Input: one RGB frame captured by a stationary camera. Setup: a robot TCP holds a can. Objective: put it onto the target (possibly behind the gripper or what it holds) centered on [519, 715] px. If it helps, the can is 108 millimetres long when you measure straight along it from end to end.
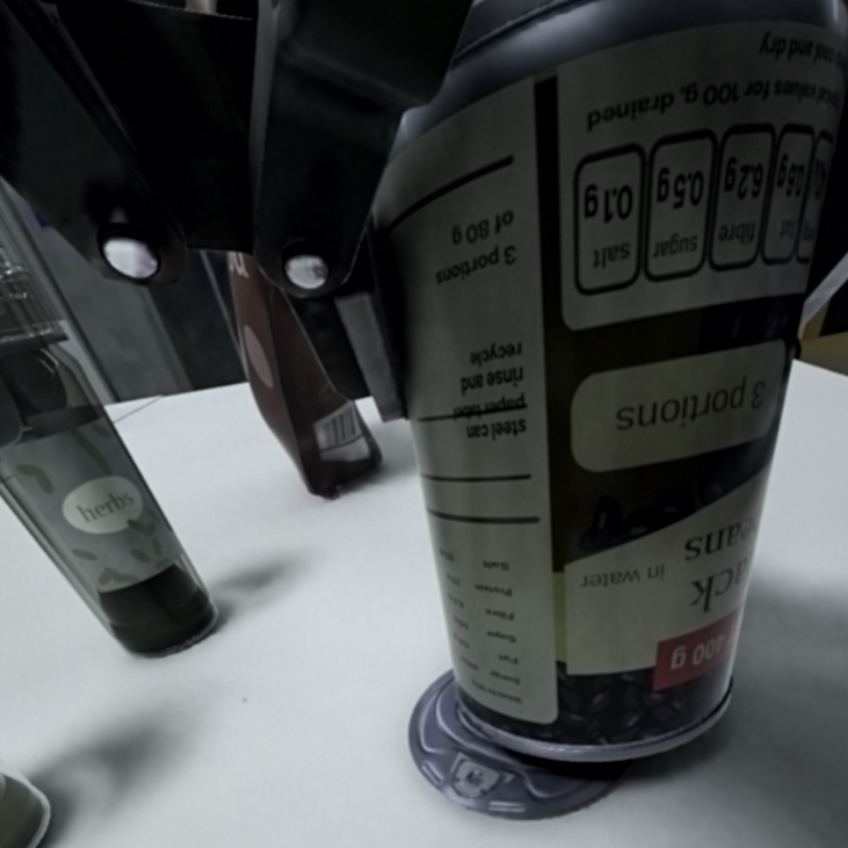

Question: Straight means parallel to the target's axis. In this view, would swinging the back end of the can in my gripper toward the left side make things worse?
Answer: Yes

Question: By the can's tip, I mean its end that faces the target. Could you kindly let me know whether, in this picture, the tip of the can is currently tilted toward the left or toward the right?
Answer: The tip is tilted toward the right.

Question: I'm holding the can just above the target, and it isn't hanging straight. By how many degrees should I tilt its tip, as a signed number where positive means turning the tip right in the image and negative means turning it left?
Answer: -2°

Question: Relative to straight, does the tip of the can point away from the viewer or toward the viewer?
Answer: toward

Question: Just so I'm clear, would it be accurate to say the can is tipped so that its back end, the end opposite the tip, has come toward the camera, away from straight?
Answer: No

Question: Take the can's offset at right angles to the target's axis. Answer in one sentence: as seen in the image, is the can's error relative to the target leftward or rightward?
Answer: Its error is rightward.

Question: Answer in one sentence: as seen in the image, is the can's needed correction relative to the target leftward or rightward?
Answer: Its needed correction is leftward.

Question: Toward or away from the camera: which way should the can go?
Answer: Toward the camera

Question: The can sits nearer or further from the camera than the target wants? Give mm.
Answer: Further, 7.7 mm.

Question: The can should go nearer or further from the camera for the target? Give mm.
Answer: Nearer, 7.7 mm.
